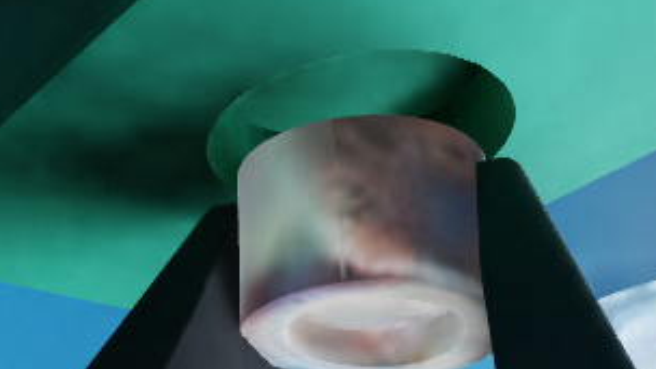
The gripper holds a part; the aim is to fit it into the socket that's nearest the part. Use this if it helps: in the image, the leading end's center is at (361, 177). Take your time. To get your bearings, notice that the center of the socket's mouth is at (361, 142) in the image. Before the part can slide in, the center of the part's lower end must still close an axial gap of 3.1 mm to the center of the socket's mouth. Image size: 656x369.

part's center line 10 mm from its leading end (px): (368, 283)
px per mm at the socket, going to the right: 11.2
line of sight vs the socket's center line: 59°
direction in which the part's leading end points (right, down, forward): [-0.03, -0.89, 0.46]
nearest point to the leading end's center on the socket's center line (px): (365, 172)
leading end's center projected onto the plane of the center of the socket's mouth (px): (356, 148)
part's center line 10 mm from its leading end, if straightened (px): (378, 281)
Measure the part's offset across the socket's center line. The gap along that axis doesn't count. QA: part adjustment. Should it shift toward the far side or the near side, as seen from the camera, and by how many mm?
Near side, 0.8 mm
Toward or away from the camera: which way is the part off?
Away from the camera
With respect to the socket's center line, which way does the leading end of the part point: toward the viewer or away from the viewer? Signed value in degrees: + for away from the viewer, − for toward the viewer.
-1
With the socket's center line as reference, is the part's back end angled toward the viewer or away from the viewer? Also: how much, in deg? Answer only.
away, 1°
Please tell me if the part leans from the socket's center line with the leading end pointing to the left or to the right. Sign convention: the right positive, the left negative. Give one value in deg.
5
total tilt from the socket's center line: 5°
